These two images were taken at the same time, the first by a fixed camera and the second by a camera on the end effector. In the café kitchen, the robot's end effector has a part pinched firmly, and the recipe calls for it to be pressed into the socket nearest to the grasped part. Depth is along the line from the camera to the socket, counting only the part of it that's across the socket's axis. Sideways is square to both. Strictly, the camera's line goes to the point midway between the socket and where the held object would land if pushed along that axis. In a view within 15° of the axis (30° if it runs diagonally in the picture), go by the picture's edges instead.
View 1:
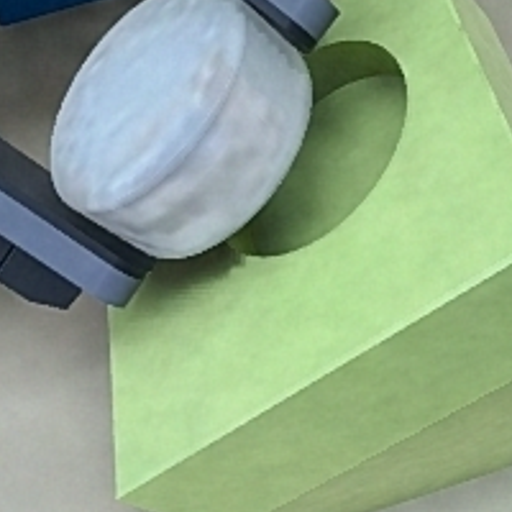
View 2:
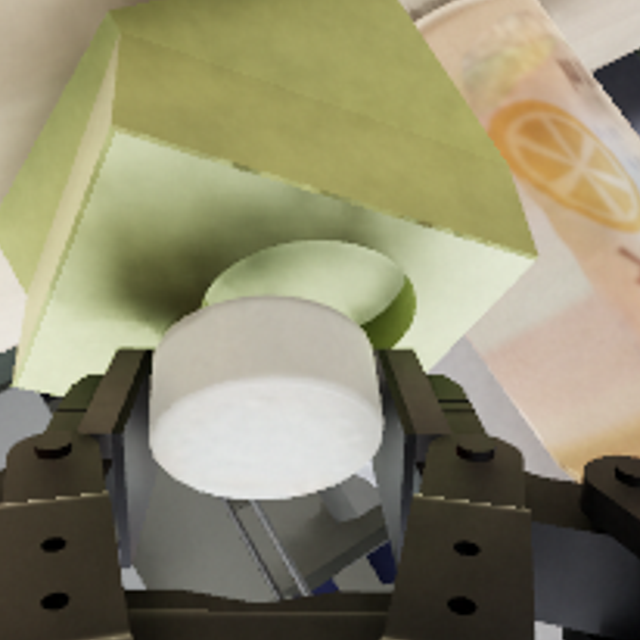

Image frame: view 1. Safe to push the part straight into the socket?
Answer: Not yet. Move the part 9.0 mm toward the top of the picture and 1.7 mm toward the viewer. Then push it straight in.
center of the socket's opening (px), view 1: (302, 145)
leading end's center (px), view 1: (215, 147)
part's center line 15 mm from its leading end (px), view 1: (144, 94)
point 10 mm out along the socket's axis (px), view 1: (262, 111)
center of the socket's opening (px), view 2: (307, 316)
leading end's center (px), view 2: (262, 364)
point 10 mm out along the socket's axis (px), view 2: (311, 360)
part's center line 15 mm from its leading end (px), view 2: (266, 437)
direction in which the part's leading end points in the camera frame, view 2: [-0.03, -0.78, 0.62]
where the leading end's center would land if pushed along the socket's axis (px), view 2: (259, 313)
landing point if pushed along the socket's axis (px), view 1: (263, 184)
